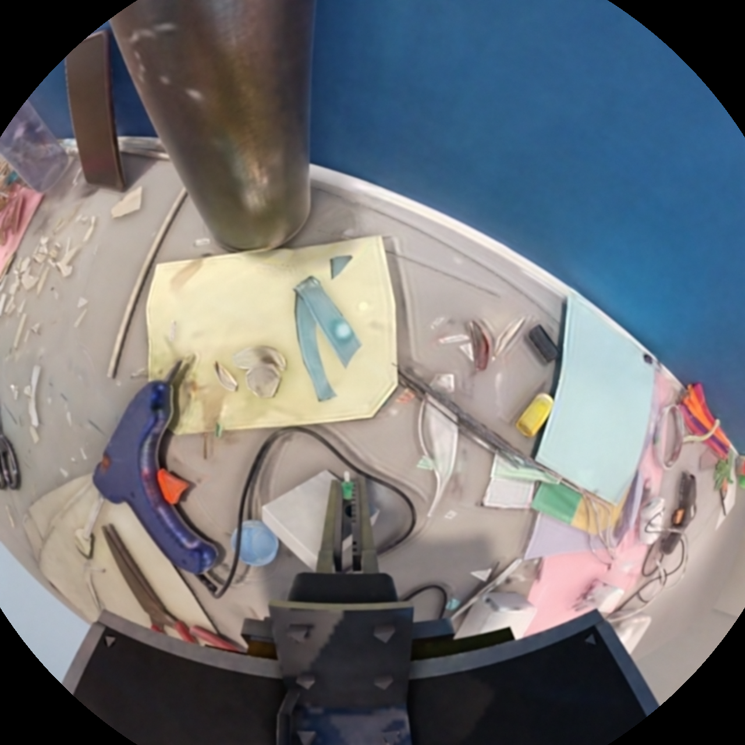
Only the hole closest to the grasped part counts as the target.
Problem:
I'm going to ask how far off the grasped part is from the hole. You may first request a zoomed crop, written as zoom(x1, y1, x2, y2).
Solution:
zoom(290, 450, 390, 550)
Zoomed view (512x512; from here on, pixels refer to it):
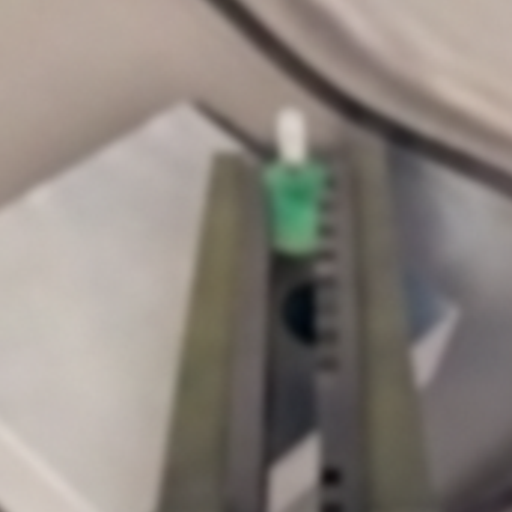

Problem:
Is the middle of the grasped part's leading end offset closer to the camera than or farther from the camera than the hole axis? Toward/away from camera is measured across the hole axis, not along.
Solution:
farther

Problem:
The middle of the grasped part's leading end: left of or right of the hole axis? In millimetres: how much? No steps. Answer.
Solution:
left, 5.3 mm

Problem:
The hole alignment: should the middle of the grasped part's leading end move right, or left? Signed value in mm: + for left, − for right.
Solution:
-5.3

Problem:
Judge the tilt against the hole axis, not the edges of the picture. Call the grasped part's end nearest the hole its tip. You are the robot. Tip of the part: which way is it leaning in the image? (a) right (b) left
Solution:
a

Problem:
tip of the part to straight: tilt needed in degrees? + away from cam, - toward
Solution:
+7.0°

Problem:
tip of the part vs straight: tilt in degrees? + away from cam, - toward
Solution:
-7.0°
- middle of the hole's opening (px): (325, 316)
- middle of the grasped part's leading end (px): (300, 236)
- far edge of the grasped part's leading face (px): (307, 217)
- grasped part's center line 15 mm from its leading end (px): (291, 126)
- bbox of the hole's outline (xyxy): [289, 288, 361, 344]
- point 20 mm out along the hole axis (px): (362, 203)
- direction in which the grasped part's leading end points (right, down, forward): [0.02, 0.96, 0.27]
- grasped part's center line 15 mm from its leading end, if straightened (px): (326, 144)
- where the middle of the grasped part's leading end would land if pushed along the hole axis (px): (282, 296)
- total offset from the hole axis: 5.4 mm
